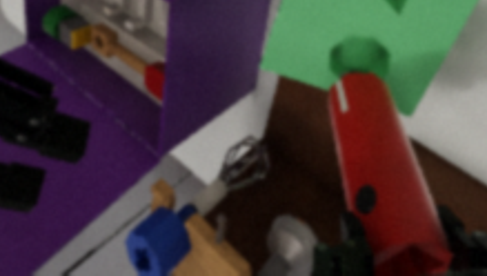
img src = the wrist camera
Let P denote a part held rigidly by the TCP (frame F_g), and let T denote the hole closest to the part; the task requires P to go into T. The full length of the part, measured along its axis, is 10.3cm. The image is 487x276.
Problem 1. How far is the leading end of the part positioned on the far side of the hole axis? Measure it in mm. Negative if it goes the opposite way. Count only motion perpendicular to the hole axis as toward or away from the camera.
8.9
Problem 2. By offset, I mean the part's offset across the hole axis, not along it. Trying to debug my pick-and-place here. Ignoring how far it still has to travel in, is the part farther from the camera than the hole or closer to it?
Farther
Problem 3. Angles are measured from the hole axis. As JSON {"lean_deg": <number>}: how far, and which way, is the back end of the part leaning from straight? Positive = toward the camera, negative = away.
{"lean_deg": -5}
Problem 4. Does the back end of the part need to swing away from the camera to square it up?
No
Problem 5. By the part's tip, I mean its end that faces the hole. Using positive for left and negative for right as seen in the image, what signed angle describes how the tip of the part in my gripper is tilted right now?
10°
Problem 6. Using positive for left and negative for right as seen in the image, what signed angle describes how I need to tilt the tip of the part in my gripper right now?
-10°
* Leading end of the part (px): (352, 76)
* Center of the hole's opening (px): (359, 61)
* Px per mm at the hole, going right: 1.7
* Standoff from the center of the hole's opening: 2.6 mm
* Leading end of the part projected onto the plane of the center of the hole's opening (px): (352, 73)
